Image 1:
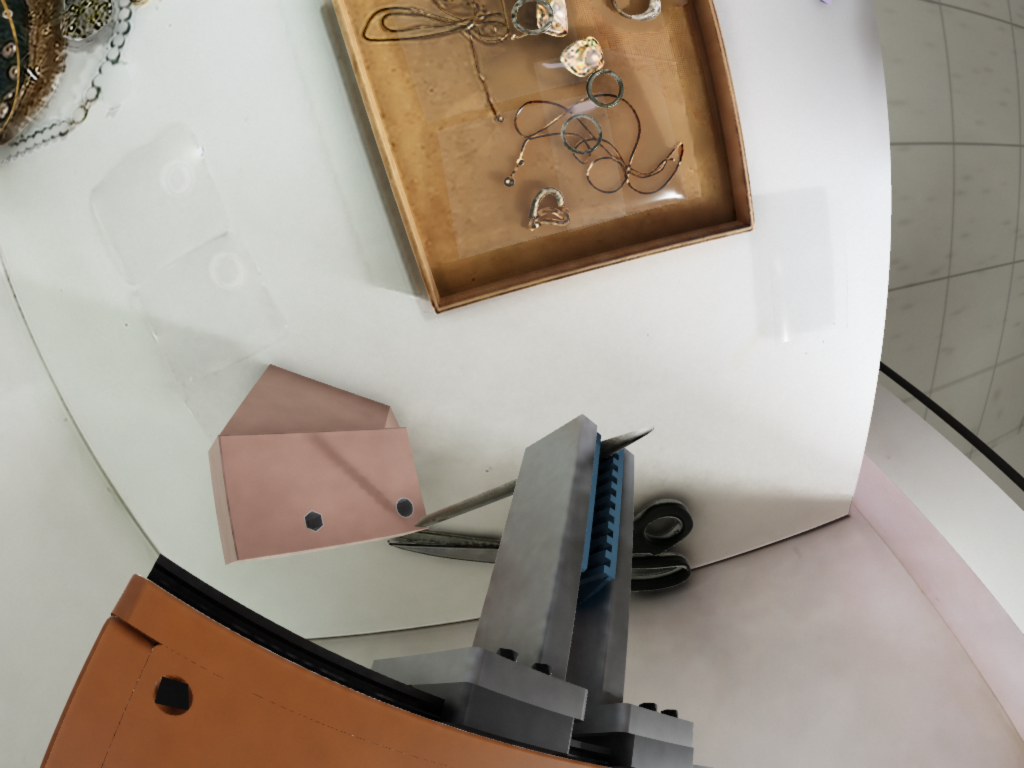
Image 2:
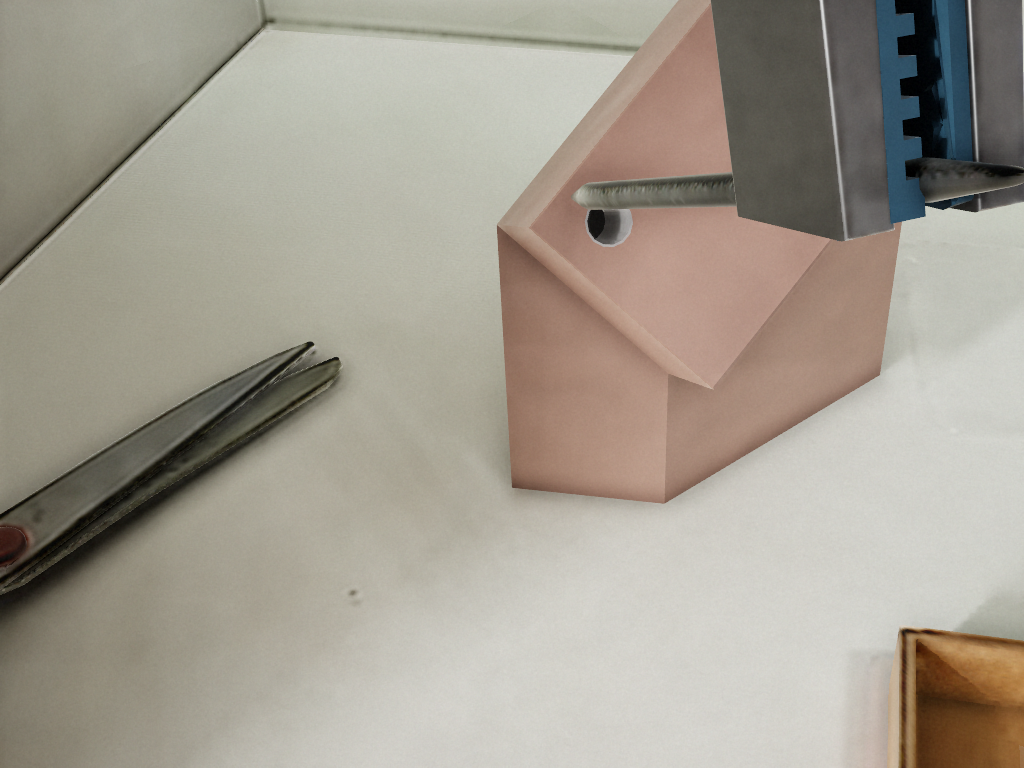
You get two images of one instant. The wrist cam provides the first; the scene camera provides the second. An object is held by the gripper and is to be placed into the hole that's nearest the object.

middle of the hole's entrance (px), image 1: (404, 507)
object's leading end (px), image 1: (415, 525)
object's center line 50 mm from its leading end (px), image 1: (483, 499)
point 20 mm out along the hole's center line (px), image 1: (430, 498)
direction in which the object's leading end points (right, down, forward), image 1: [-0.61, 0.40, 0.68]
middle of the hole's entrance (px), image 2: (609, 222)
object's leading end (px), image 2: (573, 197)
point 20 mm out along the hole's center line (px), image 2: (647, 224)
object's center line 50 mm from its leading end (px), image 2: (694, 191)
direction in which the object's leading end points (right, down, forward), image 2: [-0.30, -0.11, 0.95]
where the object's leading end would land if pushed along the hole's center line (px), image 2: (569, 196)
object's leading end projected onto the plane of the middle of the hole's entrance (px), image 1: (412, 526)
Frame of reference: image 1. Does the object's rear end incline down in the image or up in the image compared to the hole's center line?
up
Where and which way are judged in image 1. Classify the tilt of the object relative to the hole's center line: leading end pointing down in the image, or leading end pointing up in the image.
down
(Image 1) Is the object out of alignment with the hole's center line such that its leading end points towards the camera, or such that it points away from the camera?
away
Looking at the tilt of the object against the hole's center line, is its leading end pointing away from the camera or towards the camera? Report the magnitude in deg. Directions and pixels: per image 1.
away, 2.6°
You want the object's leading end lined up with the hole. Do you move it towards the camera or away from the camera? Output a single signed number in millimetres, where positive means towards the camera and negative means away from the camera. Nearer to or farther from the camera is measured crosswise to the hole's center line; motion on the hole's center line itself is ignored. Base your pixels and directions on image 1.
0.2
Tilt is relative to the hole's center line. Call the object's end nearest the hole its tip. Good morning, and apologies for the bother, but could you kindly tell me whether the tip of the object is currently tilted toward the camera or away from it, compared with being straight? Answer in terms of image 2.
Toward
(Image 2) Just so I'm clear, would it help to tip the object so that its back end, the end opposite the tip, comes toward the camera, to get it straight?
Yes
